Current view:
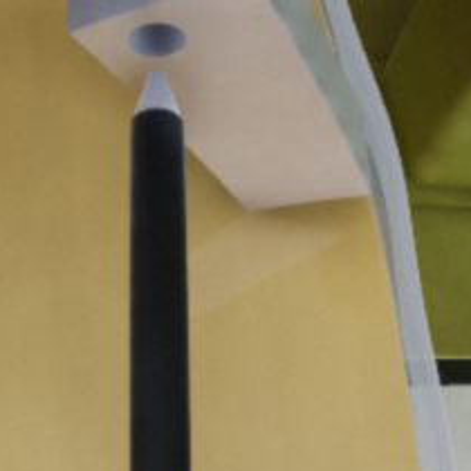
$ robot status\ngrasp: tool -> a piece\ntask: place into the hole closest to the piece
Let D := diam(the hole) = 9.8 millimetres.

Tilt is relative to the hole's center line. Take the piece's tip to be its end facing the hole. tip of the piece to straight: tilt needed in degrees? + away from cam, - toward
-4.1°
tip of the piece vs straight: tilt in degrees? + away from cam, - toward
+4.1°
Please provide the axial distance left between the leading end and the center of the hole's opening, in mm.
1 mm
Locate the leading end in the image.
(156, 69)
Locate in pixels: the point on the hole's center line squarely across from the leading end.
(156, 43)
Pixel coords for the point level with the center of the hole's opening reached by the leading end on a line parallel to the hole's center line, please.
(156, 66)
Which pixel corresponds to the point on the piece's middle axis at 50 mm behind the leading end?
(158, 301)
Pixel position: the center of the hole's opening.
(156, 40)
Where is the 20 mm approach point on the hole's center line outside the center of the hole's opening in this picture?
(159, 127)
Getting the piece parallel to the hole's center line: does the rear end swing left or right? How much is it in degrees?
right, 1.0 deg
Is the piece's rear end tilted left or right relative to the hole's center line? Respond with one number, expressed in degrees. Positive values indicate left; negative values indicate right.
1.0
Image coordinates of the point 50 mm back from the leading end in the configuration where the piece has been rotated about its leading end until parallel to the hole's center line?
(164, 309)
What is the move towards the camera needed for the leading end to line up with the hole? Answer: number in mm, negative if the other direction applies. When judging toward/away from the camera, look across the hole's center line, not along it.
8
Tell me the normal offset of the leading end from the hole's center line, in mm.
8 mm
